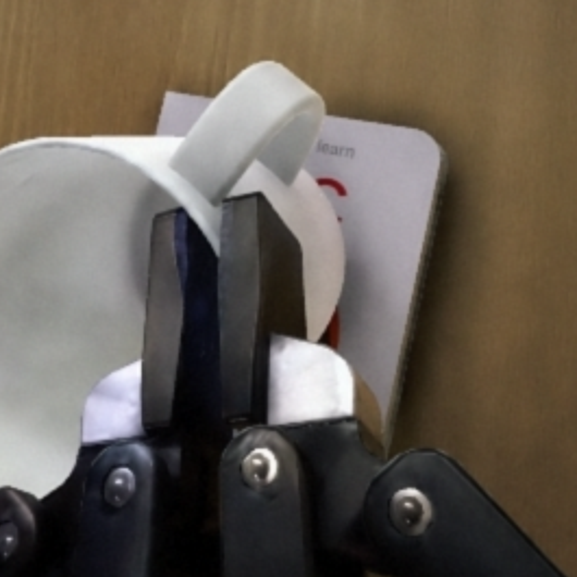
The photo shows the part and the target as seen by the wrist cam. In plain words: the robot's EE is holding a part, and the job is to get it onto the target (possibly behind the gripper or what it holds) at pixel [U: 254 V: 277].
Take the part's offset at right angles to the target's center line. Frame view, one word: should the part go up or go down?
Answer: down

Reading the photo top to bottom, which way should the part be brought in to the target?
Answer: Toward the bottom

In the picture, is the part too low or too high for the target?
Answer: It's too high in the picture.

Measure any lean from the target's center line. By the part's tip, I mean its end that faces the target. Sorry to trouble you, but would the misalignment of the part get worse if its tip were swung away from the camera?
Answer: Yes

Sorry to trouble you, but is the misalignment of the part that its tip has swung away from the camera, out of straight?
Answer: Yes

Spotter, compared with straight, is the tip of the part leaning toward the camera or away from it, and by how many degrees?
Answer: Away from the camera, 5°

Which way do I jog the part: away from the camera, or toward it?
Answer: toward

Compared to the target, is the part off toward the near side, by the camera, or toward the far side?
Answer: Toward the far side, 1.7 mm.

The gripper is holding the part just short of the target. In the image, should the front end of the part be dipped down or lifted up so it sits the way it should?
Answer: down
